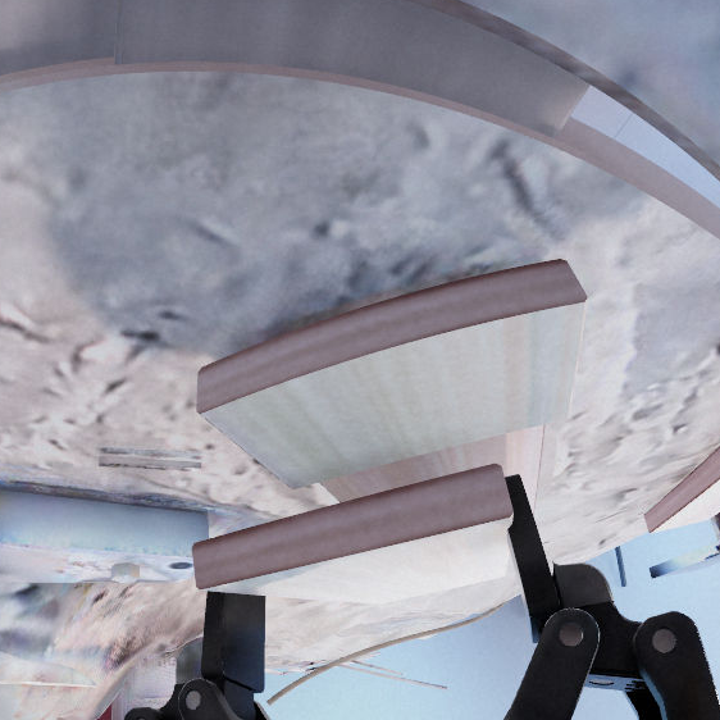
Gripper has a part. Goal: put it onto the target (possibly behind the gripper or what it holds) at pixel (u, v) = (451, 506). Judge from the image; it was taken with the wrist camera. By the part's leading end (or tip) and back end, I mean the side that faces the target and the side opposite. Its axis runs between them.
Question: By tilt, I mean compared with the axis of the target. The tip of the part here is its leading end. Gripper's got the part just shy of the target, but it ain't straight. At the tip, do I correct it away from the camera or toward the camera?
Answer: Away

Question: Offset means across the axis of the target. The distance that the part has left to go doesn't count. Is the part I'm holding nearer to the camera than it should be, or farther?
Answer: It's nearer than it should be.

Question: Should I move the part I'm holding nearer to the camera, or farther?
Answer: I should move it farther.

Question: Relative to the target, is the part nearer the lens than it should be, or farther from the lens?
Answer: Nearer

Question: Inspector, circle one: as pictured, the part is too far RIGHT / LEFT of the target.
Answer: Left
